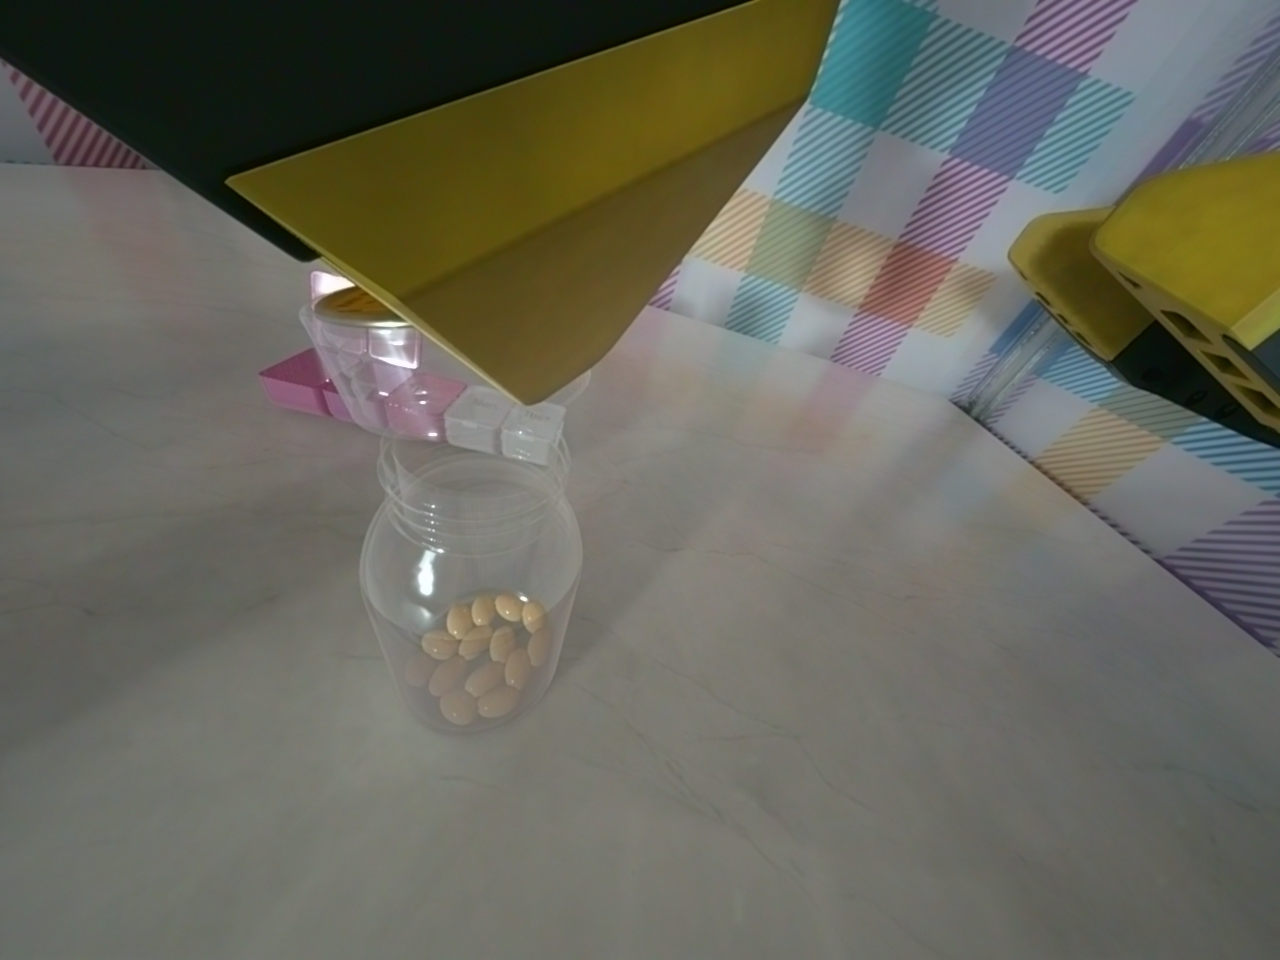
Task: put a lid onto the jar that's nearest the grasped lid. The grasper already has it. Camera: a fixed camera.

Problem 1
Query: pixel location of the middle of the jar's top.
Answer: [482, 440]
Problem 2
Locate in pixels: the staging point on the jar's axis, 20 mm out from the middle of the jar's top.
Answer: [481, 340]
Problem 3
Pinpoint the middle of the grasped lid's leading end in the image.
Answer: [480, 382]
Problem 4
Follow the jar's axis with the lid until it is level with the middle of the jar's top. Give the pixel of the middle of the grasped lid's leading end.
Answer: [480, 439]
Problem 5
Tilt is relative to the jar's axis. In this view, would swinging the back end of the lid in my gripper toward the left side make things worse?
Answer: Yes
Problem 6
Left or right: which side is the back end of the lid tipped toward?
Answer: Left
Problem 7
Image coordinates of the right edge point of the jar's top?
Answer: [567, 443]
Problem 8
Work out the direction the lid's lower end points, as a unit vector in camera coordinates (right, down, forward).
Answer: [0.02, 0.79, 0.61]
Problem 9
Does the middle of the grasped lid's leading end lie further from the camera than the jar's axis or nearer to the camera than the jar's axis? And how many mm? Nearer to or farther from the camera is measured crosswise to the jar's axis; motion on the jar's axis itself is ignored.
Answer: 0 mm
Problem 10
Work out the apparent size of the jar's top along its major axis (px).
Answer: 189 px
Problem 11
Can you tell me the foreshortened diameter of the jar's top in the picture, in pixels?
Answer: 102 px
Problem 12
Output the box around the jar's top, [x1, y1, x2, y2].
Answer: [379, 397, 567, 499]
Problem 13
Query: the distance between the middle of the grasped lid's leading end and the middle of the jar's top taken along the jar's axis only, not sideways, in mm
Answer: 12 mm
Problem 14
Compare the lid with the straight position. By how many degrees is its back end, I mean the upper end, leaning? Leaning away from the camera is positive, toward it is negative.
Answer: +6.3°
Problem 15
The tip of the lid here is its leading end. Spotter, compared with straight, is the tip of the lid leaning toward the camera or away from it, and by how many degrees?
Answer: Toward the camera, 6.3°
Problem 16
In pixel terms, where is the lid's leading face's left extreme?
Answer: [355, 401]
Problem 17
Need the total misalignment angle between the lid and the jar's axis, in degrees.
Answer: 16.0 degrees
